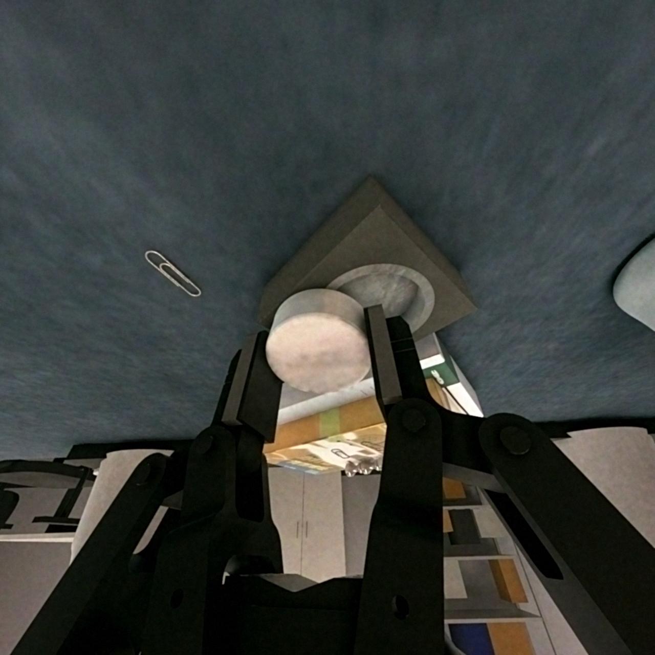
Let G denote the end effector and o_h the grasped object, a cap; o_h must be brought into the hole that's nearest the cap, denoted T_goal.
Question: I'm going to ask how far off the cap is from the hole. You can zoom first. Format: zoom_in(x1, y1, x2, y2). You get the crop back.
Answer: zoom_in(50, 160, 400, 510)
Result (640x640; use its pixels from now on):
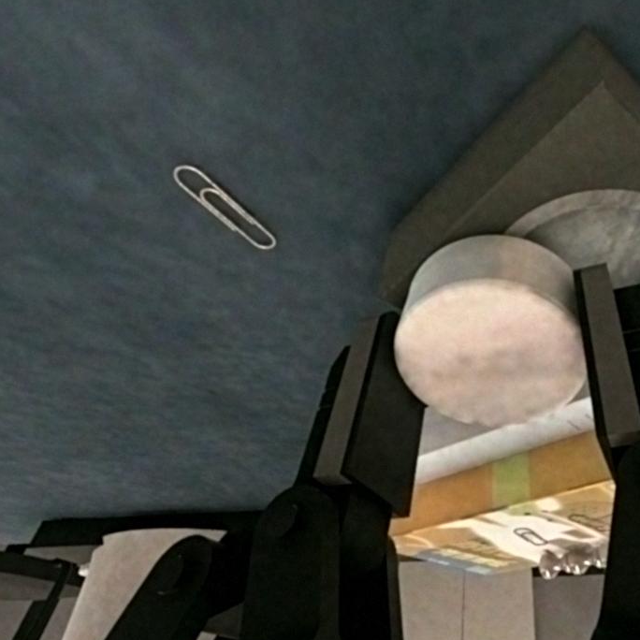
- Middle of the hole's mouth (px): (591, 278)
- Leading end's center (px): (497, 313)
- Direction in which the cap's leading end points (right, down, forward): [0.05, -0.60, 0.80]
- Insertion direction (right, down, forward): [-0.02, -0.76, 0.65]
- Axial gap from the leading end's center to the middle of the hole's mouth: 5.8 mm
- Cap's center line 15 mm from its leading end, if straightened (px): (497, 368)
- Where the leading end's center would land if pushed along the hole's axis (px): (497, 294)
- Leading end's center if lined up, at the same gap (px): (595, 297)
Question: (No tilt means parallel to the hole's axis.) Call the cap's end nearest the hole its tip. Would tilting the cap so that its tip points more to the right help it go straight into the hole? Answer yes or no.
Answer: no
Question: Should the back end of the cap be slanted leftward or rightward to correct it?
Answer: It should be slanted rightward.
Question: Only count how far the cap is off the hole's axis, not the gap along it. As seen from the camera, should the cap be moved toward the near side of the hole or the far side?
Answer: near
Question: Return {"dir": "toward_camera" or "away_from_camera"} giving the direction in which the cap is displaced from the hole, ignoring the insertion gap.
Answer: {"dir": "away_from_camera"}
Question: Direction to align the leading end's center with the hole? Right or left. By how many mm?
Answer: Right, 22.4 mm
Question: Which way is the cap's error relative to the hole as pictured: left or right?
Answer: Left
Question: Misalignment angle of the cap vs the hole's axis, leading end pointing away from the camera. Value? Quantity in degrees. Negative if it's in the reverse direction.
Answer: 13.6
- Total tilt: 13.8°
